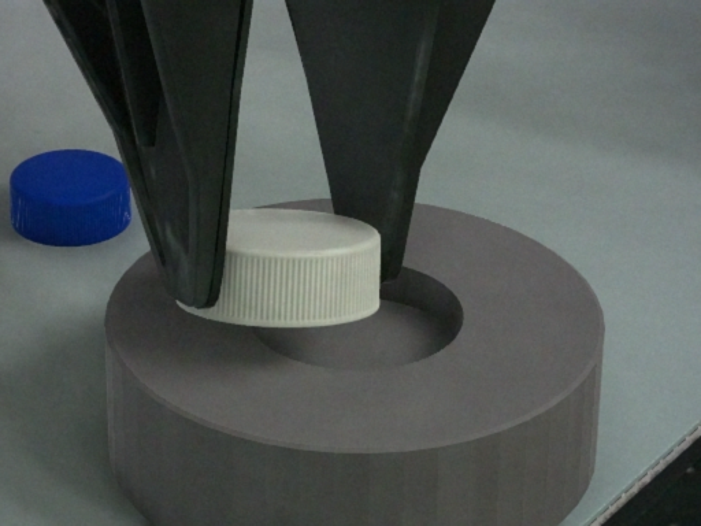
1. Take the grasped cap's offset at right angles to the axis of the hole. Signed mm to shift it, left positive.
-16.5 mm
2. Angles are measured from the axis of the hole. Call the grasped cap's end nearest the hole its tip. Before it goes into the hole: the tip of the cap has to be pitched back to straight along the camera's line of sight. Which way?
Away from the lens
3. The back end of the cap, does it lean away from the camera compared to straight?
Yes
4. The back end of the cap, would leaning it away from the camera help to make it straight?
No
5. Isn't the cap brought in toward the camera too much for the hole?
Yes
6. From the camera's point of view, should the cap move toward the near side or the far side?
Toward the far side.
